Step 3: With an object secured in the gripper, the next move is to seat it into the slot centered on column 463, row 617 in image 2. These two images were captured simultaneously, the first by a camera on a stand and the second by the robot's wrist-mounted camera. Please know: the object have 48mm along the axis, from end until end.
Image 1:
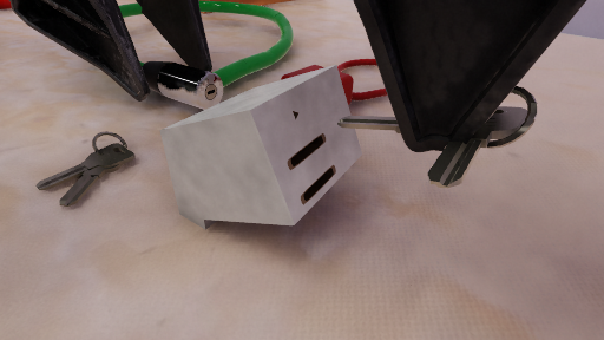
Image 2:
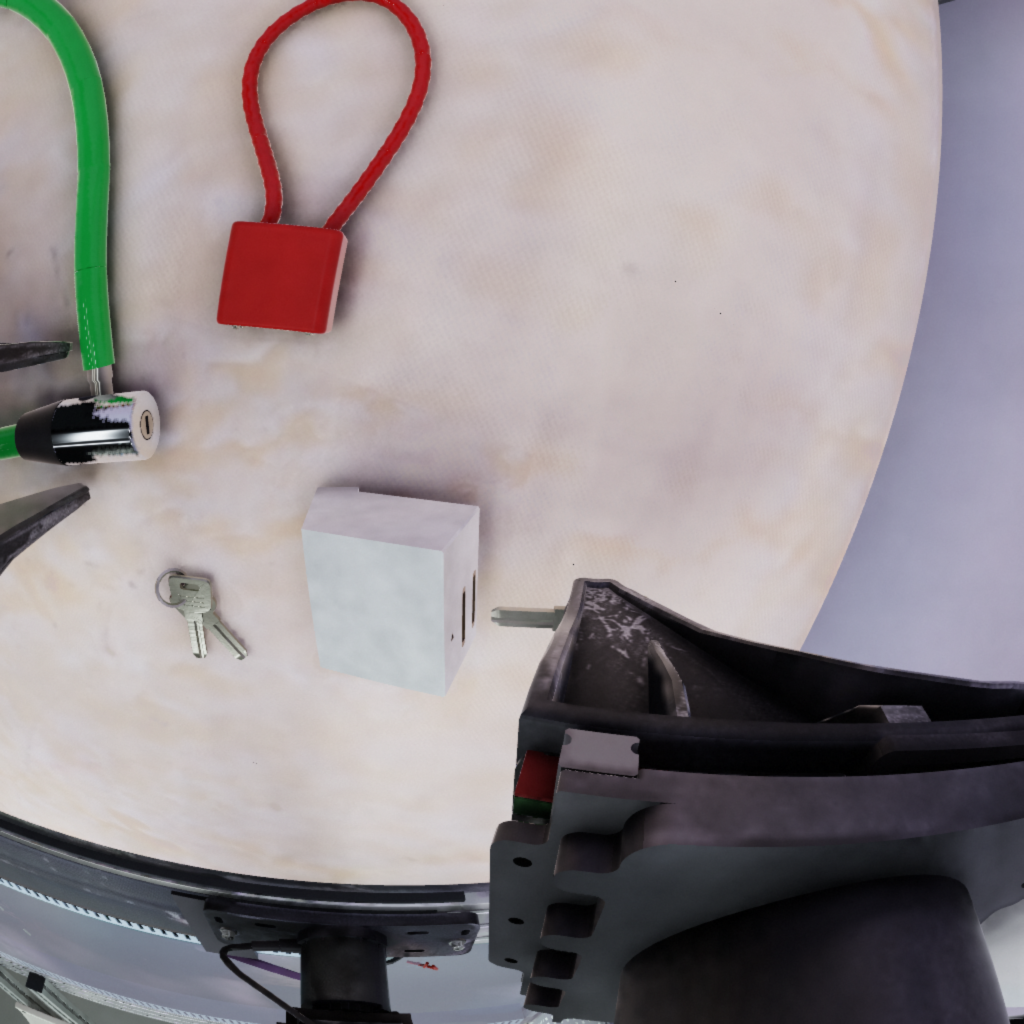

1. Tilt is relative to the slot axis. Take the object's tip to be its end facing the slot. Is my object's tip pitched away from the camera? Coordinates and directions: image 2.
No.
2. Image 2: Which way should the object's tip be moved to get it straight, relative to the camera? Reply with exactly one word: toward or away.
away
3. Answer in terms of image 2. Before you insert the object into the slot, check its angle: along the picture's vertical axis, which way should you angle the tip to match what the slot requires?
Up
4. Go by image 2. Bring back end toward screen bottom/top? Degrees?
Toward screen bottom, 6.3°
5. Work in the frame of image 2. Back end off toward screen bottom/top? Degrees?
Toward screen top, 6.3°
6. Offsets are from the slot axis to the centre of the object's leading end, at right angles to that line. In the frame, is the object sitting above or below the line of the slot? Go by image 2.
Above
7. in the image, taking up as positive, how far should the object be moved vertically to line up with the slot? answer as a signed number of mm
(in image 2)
-1.9 mm
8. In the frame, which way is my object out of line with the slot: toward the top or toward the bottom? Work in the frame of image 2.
top
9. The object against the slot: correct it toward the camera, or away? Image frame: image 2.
away
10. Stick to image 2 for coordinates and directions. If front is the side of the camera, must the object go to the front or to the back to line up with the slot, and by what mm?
To the back, 8.0 mm.
